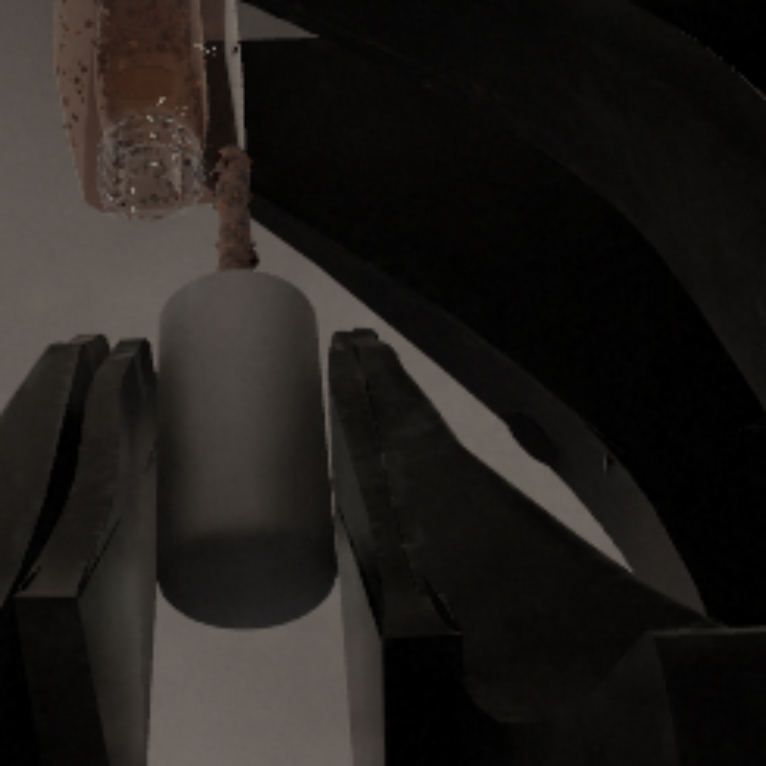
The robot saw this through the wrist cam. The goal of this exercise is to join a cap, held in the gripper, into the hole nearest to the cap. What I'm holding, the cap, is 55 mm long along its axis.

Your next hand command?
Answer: Shift the cap 0.9 cm left and 0.8 cm away from the camera. Then slide it straight in.
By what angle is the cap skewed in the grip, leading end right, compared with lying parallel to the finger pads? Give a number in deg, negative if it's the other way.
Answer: -1.4
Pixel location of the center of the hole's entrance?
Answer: (149, 197)
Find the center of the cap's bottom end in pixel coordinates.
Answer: (231, 156)
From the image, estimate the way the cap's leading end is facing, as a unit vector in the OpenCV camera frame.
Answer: [-0.06, -0.64, 0.76]
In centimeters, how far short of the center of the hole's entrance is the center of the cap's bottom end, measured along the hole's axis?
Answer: 0.2 cm
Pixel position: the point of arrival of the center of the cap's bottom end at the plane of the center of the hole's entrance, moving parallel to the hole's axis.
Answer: (230, 141)
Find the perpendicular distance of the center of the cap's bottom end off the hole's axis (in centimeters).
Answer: 1.2 cm
